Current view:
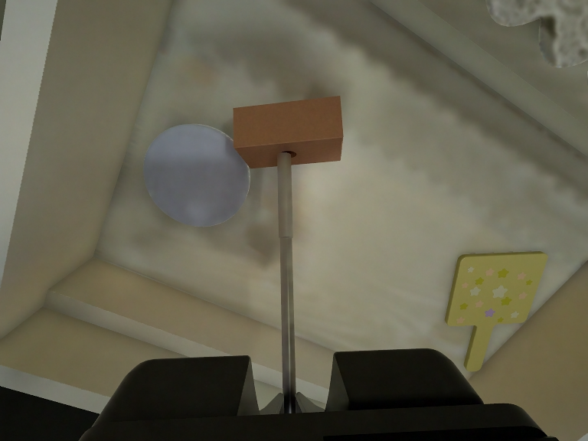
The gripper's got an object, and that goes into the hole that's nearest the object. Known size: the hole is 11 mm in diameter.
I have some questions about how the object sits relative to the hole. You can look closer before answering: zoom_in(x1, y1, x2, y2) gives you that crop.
zoom_in(230, 120, 330, 220)
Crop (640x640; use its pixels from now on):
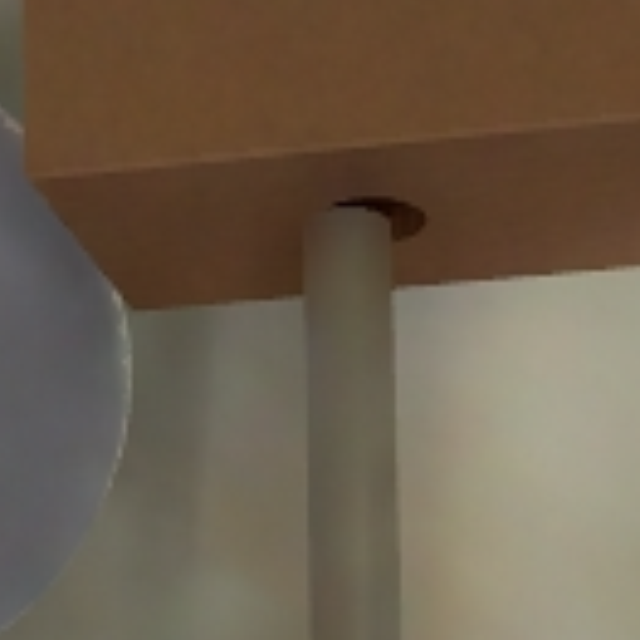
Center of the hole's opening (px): (370, 222)
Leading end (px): (347, 226)
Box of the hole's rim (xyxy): [313, 197, 426, 245]
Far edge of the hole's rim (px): (370, 245)
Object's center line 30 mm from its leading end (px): (354, 539)
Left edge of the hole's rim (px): (313, 224)
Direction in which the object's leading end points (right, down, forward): [-0.03, -0.98, 0.18]
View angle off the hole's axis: 66°
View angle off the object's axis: 66°
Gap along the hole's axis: 3.0 mm
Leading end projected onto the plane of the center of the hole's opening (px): (345, 196)
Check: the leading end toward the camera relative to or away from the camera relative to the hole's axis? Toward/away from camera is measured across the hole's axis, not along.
Toward
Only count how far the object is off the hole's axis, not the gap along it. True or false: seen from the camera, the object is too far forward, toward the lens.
True
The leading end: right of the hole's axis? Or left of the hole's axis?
Left
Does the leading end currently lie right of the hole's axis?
No
